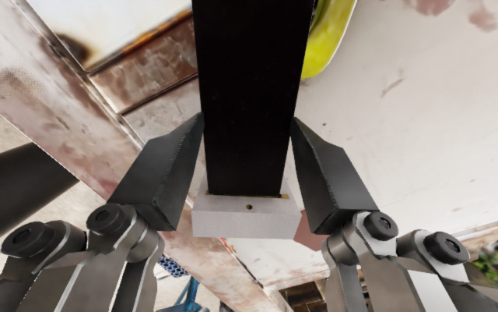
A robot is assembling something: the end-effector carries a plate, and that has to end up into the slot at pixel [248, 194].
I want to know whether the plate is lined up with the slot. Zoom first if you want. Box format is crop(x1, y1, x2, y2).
crop(30, 0, 320, 290)
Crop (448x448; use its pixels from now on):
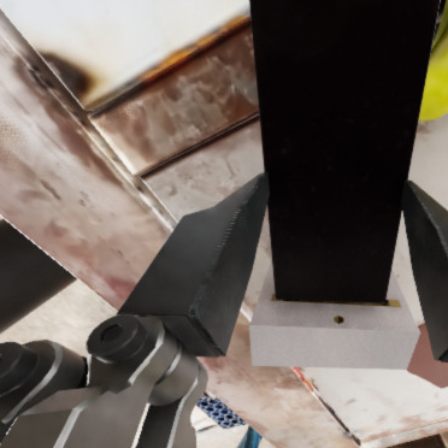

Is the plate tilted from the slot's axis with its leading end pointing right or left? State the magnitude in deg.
right, 3.5°

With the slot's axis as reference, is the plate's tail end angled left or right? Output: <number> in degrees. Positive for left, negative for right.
3.5

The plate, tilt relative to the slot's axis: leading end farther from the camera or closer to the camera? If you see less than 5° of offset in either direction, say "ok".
ok

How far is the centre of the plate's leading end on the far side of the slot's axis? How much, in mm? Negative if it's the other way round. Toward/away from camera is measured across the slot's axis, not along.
-5.2

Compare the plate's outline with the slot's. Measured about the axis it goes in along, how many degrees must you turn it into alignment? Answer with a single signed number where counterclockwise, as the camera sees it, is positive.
+2.5 degrees

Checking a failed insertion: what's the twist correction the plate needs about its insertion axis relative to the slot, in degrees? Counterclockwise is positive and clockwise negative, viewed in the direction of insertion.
2.5°

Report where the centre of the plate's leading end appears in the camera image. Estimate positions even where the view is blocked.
(330, 299)

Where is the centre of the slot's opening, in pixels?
(337, 300)

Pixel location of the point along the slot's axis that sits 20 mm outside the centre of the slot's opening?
(342, 267)

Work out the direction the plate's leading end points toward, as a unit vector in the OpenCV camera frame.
[-0.05, 0.88, 0.47]

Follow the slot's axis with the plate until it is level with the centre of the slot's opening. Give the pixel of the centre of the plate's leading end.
(329, 306)
